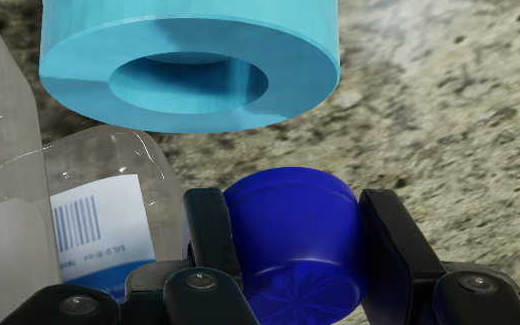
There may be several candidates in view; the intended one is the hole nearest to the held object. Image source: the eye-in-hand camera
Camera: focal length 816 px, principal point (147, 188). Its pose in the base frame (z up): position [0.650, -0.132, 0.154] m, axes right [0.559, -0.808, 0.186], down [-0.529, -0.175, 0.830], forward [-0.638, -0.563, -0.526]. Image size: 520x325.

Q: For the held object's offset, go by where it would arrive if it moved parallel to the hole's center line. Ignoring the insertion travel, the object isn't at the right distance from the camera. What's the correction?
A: Move it farther from the camera.
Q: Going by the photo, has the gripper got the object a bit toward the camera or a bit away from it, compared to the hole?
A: A bit toward the camera, 5.8 mm.
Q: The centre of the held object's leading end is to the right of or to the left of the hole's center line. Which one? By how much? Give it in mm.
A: right, 20.5 mm
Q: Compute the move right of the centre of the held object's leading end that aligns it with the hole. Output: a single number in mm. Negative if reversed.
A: -20.5
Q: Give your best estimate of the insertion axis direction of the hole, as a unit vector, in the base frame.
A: [0.36, 0.00, -0.93]
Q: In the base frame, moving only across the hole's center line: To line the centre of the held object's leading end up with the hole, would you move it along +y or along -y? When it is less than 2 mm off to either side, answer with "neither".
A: +y
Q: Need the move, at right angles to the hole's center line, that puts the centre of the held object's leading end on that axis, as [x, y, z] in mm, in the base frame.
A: [-16.8, 11.4, -6.4]
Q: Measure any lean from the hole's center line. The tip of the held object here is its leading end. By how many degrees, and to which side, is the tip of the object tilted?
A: 4.1° to the left
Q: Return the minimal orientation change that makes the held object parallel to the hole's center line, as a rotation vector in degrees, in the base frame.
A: [12, -21, 5]
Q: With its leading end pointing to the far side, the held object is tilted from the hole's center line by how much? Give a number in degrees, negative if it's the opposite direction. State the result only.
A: 23.8
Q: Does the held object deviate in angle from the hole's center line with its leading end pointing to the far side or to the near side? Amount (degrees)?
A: far side, 23.8°
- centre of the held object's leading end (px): (282, 210)
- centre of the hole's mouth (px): (188, 85)
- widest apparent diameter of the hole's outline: 160 px
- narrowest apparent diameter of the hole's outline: 62 px
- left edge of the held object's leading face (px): (210, 214)
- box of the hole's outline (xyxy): [108, 51, 268, 113]
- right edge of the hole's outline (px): (268, 84)
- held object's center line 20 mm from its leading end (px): (294, 291)
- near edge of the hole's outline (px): (183, 51)
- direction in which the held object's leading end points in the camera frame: [-0.01, -0.77, 0.63]
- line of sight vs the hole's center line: 67.5°
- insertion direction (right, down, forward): [0.03, -0.96, 0.26]
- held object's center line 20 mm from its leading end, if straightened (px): (284, 305)
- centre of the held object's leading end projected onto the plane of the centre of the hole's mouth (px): (279, 74)
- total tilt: 24.2°
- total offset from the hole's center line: 21.3 mm
